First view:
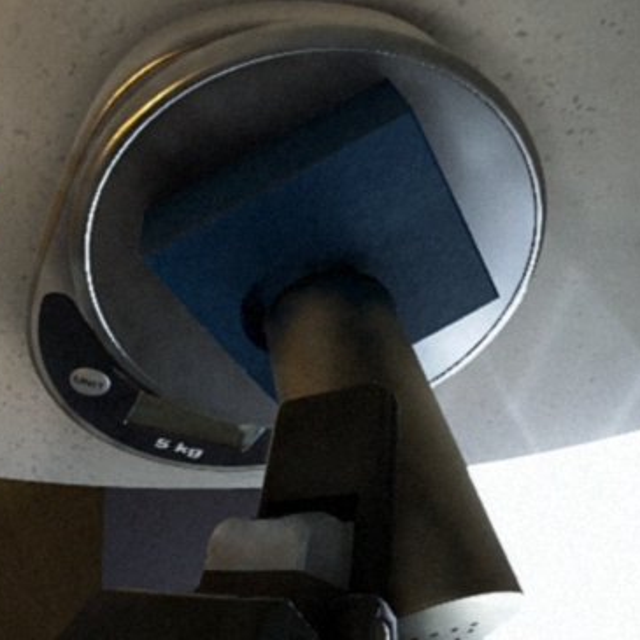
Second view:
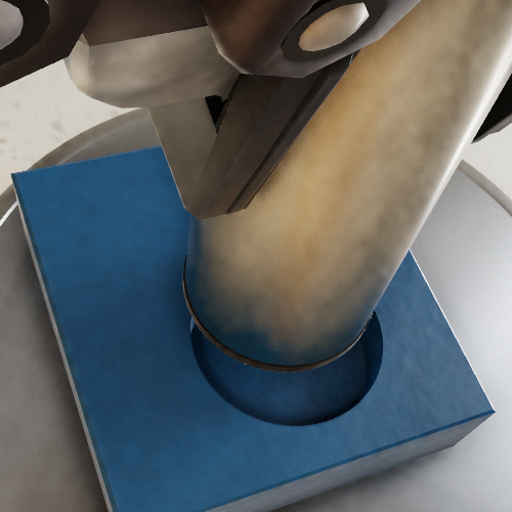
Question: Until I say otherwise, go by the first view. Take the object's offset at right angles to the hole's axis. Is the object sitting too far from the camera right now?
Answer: No
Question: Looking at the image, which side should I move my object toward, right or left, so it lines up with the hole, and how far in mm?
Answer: Left, 5 mm
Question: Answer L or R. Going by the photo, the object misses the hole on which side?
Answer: R
